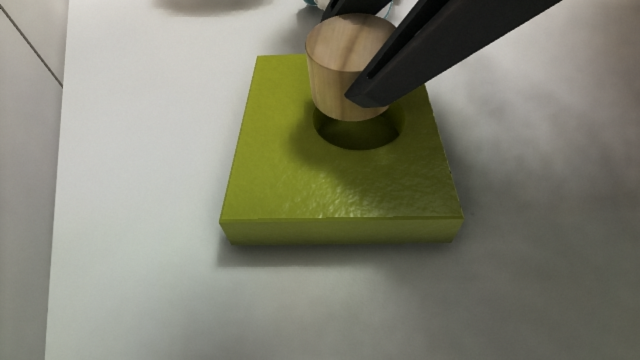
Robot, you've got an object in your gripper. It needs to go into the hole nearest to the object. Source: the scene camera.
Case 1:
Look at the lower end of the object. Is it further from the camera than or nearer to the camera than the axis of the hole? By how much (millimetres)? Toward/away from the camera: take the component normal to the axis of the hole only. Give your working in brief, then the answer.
Lower end at (353, 91), hole at (358, 116)
Gap along the axis ≈ 9.2 mm
Pushed straight in, it lands at (352, 110)
Its miss has a component of 6.1 px further from the camera
Scale that way ≈ 1.69 px/mm
Offset = 6.1 / 1.69 = 3.6 mm
Answer: 3.6 mm further
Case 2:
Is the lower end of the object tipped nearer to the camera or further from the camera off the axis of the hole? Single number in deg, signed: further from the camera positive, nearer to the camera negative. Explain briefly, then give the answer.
If it were straight, the object would be seen about 53° from end-on
It's seen about 48° from end-on
Its upper end leans 53 - 48 = 5° nearer to the camera, so its lower end points further from the camera
Answer: 5
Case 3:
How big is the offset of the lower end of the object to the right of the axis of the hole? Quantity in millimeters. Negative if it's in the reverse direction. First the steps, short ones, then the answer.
Lower end at (353, 91), hole at (358, 116)
Gap along the axis ≈ 9.2 mm
Pushed straight in, it lands at (352, 110)
Its miss has a component of 6.3 px to the left
Scale that way ≈ 2.54 px/mm
Offset = 6.3 / 2.54 = 2.5 mm
Answer: -2.5
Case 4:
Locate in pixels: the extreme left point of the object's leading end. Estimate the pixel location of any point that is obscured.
(312, 91)
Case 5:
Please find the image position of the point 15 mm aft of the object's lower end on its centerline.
(353, 57)
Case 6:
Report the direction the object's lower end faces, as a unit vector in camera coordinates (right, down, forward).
[0.08, 0.55, 0.83]
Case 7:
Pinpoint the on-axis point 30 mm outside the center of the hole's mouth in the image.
(362, 45)
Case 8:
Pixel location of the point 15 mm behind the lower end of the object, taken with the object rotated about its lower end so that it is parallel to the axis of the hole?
(354, 55)
